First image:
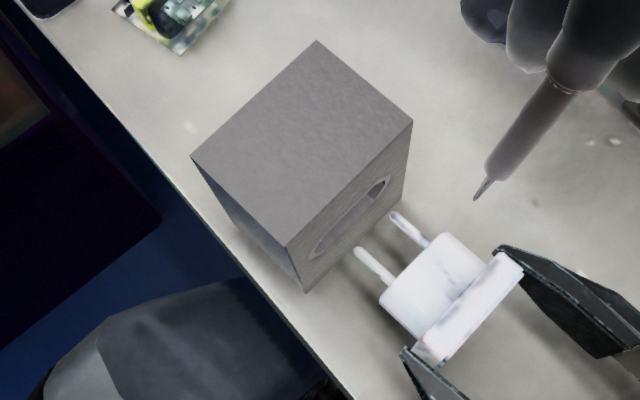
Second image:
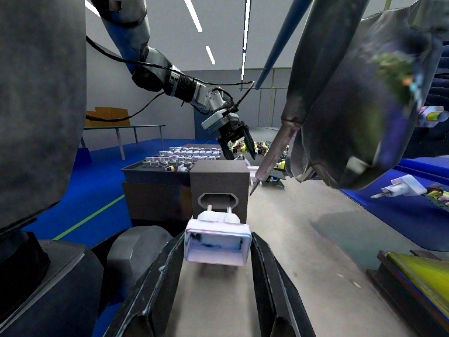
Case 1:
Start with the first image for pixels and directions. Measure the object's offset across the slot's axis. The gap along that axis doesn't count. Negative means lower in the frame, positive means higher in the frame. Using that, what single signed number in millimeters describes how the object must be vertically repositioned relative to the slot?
-2.0 mm
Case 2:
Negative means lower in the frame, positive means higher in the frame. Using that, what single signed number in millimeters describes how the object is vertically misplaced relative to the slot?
+2.0 mm
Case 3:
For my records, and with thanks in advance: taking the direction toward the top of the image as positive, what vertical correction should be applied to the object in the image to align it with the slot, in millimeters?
-2.0 mm
